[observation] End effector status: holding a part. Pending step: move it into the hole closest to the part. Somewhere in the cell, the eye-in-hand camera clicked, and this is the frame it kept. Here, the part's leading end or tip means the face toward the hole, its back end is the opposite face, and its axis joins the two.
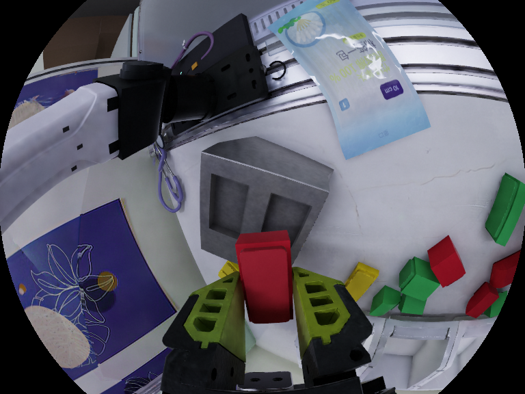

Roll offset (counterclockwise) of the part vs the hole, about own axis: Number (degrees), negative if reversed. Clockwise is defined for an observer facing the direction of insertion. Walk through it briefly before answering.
Across its leading end, its midline runs from (246, 273) to (289, 270)
Matched to the hole, that would run from (246, 267) to (288, 277)
So it's rolled about 21° counterclockwise
Answer: 21

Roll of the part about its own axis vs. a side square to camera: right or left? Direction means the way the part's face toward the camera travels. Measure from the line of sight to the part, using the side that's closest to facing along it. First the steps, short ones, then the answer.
Across its leading end, its midline runs from (246, 273) to (289, 270)
Square to the camera, that would run from (245, 271) to (289, 272)
So it's rolled about 6° left
Answer: left

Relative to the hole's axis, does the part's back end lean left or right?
right

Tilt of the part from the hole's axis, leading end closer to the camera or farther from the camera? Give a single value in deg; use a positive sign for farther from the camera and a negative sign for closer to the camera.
25

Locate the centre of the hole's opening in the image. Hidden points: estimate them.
(280, 229)

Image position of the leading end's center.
(267, 272)

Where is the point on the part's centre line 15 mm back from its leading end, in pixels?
(267, 284)

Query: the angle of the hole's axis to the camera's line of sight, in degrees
41

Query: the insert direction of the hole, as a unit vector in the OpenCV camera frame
[0.27, -0.49, 0.83]

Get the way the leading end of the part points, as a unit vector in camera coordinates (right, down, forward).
[0.04, -0.13, 0.99]

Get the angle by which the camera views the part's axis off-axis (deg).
32

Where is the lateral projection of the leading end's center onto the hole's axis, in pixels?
(267, 272)

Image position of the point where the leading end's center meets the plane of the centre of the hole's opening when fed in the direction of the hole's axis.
(281, 229)

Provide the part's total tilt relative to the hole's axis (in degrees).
26
